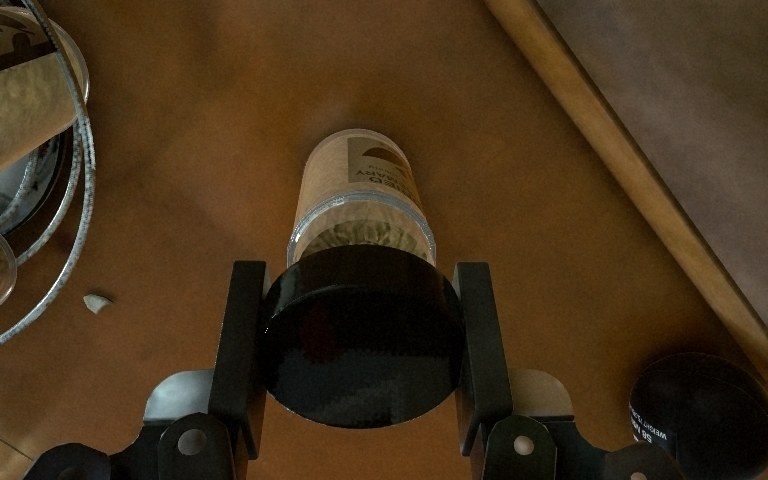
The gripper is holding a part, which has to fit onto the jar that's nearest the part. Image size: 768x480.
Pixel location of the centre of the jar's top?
[363, 282]

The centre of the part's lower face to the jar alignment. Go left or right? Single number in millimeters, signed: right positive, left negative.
1.0

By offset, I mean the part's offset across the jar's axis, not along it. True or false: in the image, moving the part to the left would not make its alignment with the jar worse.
False

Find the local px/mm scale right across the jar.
3.7

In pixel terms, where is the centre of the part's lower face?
[361, 322]

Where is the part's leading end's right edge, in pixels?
[460, 318]

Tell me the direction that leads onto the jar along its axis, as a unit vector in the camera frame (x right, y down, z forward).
[-0.06, -0.41, 0.91]

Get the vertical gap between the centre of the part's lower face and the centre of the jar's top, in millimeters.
32.3

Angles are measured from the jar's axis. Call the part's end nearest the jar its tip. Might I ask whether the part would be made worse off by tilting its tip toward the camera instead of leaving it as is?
Yes

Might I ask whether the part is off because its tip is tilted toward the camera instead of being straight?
Yes

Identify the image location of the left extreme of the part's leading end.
[262, 326]

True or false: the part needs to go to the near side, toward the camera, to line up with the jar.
False

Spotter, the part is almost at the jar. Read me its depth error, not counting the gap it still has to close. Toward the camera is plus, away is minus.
+7.2 mm

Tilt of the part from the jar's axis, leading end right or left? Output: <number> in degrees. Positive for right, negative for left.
2

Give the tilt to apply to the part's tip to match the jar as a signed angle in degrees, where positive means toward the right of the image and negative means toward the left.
-2°

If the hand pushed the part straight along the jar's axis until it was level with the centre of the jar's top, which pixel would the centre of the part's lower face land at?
[358, 259]

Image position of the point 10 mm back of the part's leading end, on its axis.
[362, 355]
